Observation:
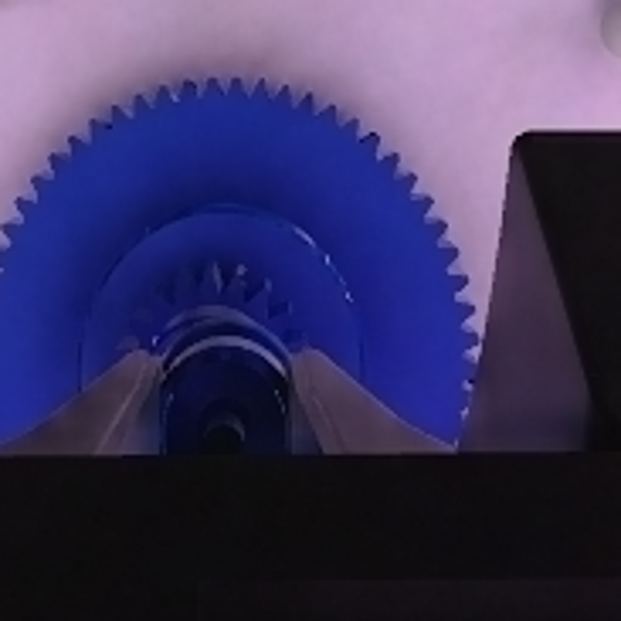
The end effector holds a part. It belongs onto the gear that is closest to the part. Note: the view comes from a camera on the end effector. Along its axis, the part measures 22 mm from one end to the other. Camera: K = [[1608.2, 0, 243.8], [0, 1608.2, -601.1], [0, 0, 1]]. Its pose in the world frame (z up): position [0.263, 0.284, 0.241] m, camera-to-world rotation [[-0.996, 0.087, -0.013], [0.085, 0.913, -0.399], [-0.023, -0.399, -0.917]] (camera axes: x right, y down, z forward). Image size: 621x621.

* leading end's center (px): [227, 404]
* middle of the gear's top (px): [207, 401]
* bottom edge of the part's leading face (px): [226, 495]
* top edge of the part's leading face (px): [227, 315]
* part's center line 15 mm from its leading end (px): [224, 435]
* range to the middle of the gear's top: 19.5 cm
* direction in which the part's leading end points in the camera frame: [0.00, 0.40, 0.92]
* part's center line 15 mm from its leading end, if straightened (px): [221, 434]
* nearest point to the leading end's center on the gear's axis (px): [199, 430]
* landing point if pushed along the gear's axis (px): [232, 377]

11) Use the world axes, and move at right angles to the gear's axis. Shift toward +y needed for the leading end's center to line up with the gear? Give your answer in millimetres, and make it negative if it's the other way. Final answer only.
1.9

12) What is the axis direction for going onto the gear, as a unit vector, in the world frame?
[0.00, 0.00, -1.00]

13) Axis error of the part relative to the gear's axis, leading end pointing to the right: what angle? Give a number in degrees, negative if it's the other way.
-1.1

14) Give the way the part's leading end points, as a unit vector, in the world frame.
[0.02, 0.00, -1.00]

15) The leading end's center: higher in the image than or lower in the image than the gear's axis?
higher

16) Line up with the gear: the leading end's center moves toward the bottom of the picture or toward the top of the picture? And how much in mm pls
2.1 mm down
